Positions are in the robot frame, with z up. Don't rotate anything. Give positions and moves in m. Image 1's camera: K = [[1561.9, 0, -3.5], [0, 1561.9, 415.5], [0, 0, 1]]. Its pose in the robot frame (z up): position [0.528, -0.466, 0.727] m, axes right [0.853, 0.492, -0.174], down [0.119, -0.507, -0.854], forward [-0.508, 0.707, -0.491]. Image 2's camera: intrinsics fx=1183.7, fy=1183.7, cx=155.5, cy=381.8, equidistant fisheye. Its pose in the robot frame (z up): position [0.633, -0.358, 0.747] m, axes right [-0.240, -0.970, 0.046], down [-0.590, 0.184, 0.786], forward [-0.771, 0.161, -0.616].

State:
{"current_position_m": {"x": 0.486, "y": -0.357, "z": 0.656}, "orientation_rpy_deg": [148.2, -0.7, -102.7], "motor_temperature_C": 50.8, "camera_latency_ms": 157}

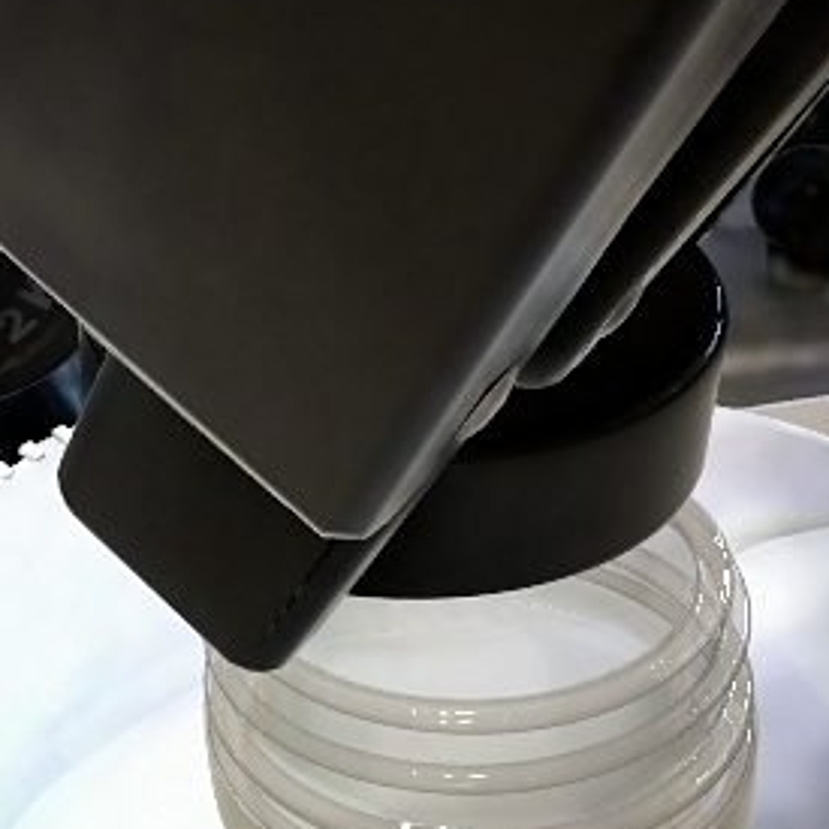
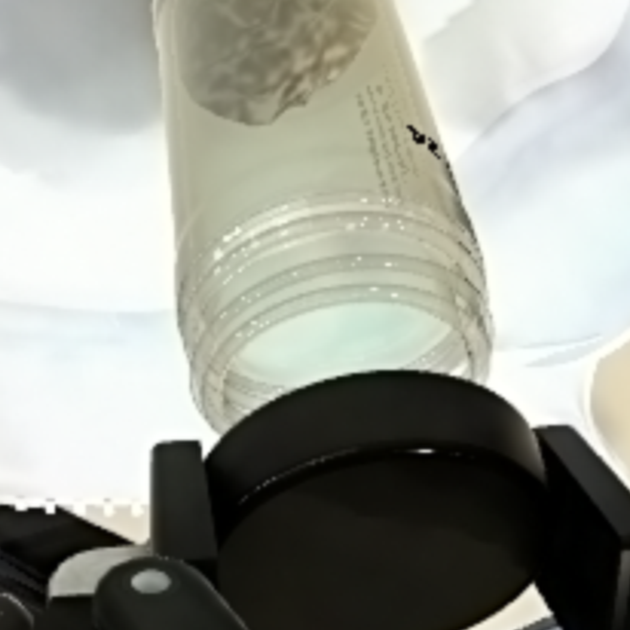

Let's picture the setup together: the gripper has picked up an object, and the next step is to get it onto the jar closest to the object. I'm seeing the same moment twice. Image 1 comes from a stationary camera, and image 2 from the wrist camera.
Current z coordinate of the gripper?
0.656 m
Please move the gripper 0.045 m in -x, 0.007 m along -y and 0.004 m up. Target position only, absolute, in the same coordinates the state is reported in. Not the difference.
{"x": 0.441, "y": -0.364, "z": 0.660}
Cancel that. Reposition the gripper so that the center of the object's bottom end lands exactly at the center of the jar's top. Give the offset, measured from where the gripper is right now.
{"x": 0.006, "y": 0.000, "z": -0.013}
